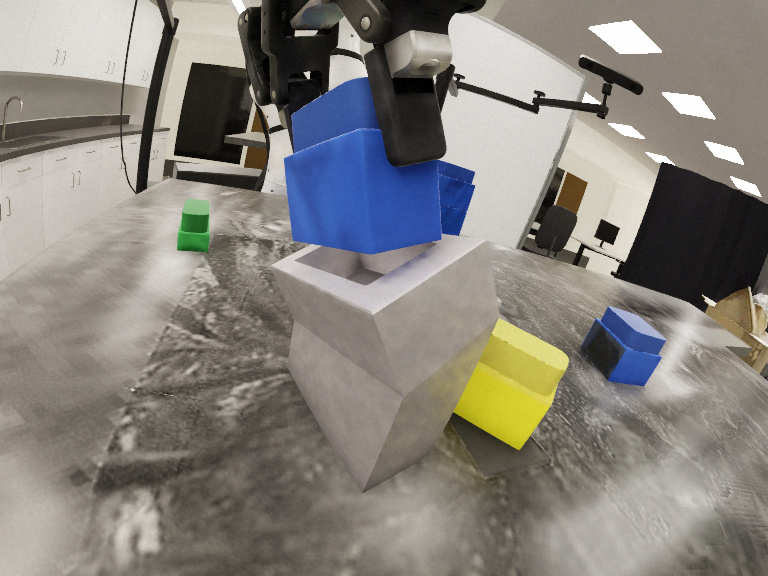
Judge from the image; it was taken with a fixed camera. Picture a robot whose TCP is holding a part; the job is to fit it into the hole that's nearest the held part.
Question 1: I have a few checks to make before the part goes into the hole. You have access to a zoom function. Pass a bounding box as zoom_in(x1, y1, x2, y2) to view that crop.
zoom_in(220, 50, 490, 320)
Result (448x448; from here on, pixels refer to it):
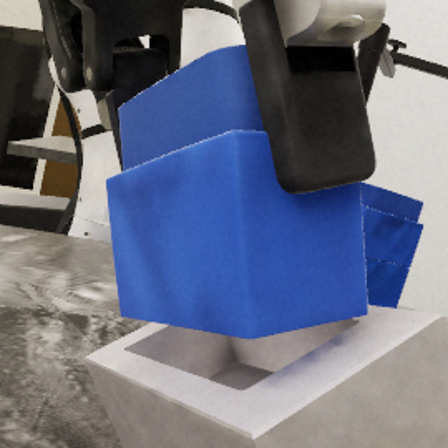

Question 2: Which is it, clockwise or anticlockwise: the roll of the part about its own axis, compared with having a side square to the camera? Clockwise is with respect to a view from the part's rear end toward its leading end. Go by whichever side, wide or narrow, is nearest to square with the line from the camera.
Anticlockwise

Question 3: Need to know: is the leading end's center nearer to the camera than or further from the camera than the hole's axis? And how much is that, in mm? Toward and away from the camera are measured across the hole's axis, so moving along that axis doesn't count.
Nearer, 6 mm
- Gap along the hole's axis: 7 mm

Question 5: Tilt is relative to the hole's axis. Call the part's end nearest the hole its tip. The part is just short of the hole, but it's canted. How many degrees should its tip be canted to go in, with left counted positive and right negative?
-14°
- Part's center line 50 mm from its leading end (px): (210, 106)

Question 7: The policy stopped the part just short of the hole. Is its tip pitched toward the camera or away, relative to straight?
Its tip is pitched toward the camera.
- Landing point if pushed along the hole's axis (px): (237, 339)
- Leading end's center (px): (229, 314)
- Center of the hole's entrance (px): (225, 336)
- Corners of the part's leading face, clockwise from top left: (119, 316), (216, 298), (371, 314), (250, 340)

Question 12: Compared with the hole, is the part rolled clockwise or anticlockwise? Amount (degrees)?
Anticlockwise, 2 degrees
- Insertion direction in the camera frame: [0.29, 0.86, 0.42]
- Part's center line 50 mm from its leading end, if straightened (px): (159, 113)
